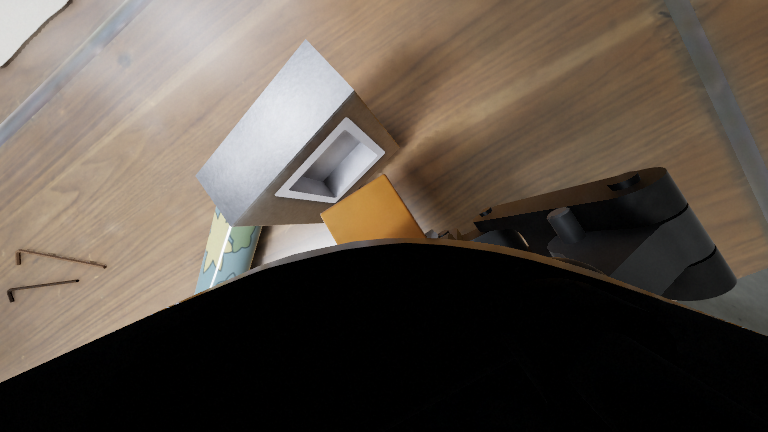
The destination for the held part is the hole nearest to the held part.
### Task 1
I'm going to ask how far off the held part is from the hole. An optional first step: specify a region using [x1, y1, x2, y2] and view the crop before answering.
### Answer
[260, 100, 420, 260]
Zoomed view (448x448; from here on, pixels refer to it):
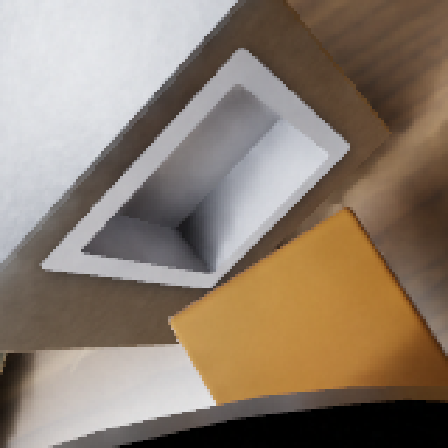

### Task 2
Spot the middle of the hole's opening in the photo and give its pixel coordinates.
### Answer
(221, 197)

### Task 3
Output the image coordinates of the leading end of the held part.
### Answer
(289, 280)

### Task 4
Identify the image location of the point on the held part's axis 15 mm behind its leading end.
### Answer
(322, 337)

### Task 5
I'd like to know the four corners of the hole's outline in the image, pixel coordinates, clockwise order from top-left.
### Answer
(237, 81), (330, 155), (211, 274), (78, 252)

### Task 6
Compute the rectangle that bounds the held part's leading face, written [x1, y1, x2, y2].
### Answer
[163, 201, 382, 335]

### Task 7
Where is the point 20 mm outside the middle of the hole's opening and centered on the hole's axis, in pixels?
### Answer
(275, 259)

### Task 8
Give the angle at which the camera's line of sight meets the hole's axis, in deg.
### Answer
65

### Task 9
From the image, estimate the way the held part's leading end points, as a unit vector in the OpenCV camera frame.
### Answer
[-0.50, -0.85, 0.16]

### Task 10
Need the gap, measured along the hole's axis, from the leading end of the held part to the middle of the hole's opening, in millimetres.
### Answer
25.7

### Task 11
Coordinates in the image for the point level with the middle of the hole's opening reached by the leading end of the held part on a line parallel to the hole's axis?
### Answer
(221, 200)

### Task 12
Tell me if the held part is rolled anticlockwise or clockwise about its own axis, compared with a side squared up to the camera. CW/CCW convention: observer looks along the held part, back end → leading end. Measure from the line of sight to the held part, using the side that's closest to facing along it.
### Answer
anticlockwise

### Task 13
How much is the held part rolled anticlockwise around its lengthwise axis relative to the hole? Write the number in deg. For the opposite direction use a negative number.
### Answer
-8

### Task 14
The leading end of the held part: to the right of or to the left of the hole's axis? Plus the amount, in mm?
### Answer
0.6 mm left

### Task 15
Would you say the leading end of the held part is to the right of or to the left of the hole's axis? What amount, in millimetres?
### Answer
0.6 mm left

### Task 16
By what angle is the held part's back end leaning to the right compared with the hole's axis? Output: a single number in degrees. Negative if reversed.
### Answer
-10
